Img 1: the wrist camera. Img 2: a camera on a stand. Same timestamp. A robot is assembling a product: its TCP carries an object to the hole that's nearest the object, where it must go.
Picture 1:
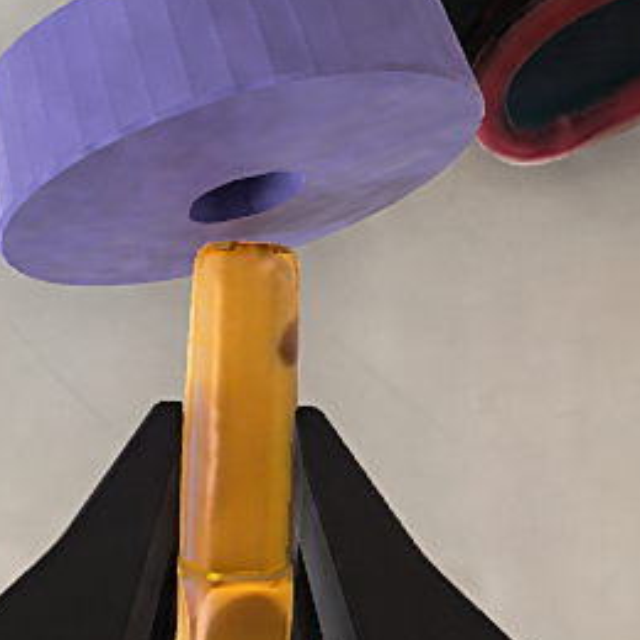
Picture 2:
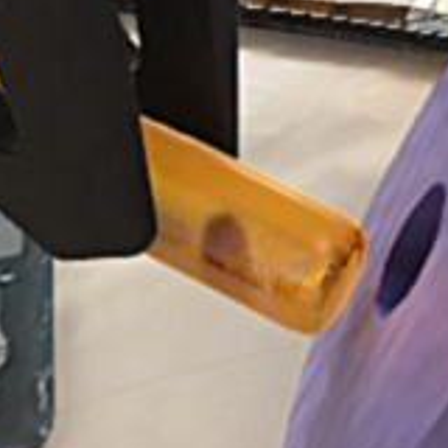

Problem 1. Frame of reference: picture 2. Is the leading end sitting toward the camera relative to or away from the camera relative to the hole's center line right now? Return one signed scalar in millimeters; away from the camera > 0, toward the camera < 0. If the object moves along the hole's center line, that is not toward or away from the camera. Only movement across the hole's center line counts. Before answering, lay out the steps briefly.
Picture 2: leading end at (347, 288), hole at (409, 250)
Picture 1: leading end at (247, 241), hole at (246, 198)
Let g be the gap along the axis, d the offset away from picture 2's camera, and s the offset downward in picture 2
s ≈ 5.7 mm
In picture 2 it looks 3.9 mm out along the axis: 0.97 g + 0.25 d - 0.01 s = 3.9
In picture 1 it looks -1.3 mm across the axis (right is positive): -0.79 d + 0.62 s = -1.3
Solving: g = 2.5 mm, d = 6.1 mm
Answer: 6.1
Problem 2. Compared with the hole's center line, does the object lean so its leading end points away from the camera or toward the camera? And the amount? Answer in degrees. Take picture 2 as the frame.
Toward, 23°
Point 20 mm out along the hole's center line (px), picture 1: (301, 376)
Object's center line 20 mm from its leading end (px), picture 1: (240, 417)
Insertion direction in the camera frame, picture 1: [-0.26, -0.88, 0.40]
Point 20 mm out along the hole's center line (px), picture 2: (207, 156)
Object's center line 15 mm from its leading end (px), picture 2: (219, 222)
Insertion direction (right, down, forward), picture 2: [0.91, 0.41, -0.01]
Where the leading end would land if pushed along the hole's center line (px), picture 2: (369, 299)
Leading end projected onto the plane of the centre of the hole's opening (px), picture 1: (241, 222)
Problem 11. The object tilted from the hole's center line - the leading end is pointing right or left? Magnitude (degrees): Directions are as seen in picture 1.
Right, 19°
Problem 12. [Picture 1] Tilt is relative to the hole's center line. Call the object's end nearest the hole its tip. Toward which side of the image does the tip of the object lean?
Right
